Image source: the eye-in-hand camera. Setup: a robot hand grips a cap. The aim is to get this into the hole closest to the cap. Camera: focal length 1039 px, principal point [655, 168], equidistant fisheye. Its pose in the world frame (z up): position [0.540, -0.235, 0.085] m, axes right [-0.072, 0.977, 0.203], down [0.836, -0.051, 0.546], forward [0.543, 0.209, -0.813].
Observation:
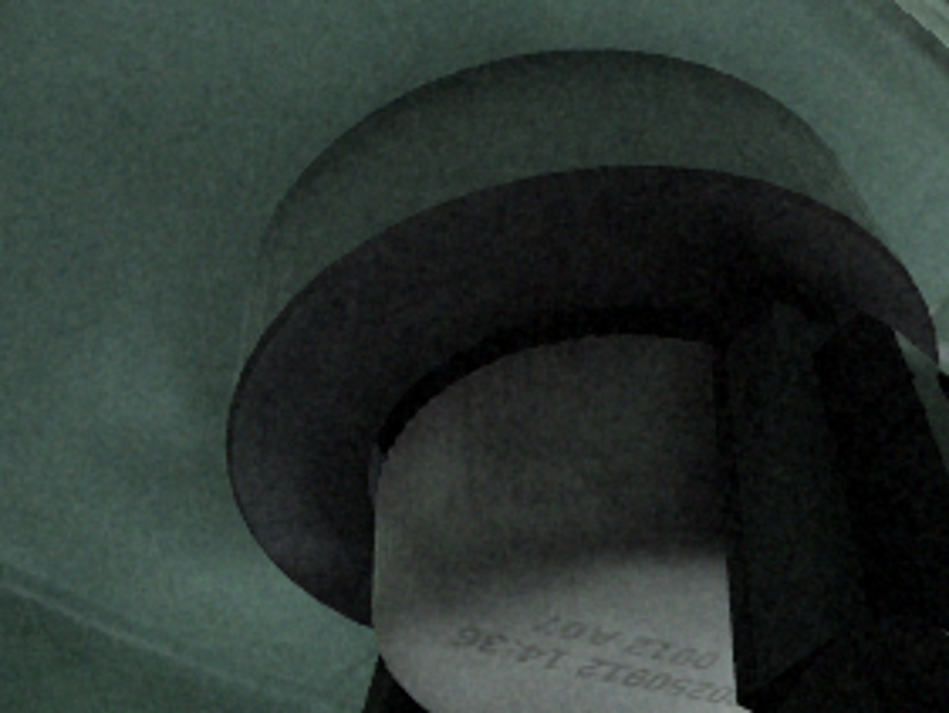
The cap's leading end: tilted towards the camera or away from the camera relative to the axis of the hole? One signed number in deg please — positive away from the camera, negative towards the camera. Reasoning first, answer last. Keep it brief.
Leading end at [605, 505]
10 mm back along its center line: [618, 591]
If it were straight, that would be at [626, 594]
The difference has a component of 3.7 px towards the camera
At about 6.15 px/mm, that's 3.7 / 6.15 = 0.6 mm
Its tail end leans asin(0.6 / 10) = 3° that way, so its leading end points away from the camera
=> 3
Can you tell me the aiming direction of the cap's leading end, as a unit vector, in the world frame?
[0.05, 0.07, -1.00]
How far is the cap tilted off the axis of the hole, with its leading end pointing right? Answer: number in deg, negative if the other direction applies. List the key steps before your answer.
Leading end at [605, 505]
10 mm back along its center line: [618, 591]
If it were straight, that would be at [626, 594]
The difference has a component of 6.6 px left
At about 11.74 px/mm, that's 6.6 / 11.74 = 0.6 mm
Its tail end leans asin(0.6 / 10) = 3° that way, so its leading end points right
=> 3
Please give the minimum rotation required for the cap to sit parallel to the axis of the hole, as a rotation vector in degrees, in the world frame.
[-4, 3, 0]
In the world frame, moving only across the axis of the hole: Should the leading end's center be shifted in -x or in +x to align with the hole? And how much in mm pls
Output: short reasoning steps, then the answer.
Move right ≈ -0.2 mm, along [-0.17, 0.99, 0.00]
Move away from the camera ≈ 0.3 mm, along [0.99, 0.17, 0.00]
x: -0.2 × -0.17 + 0.3 × 0.99 = 0.3 mm
=> 0.3 mm +x
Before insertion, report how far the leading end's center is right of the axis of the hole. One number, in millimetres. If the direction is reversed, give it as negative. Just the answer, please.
0.2
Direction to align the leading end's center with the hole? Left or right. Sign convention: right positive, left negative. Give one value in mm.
-0.2
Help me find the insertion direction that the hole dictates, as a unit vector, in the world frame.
[0.00, 0.00, -1.00]
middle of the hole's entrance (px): [597, 477]
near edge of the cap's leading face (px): [570, 335]
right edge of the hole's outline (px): [815, 427]
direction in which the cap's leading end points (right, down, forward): [-0.14, -0.51, 0.85]
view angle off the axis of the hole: 51 degrees
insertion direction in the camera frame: [-0.20, -0.55, 0.81]
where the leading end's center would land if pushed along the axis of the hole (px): [599, 475]
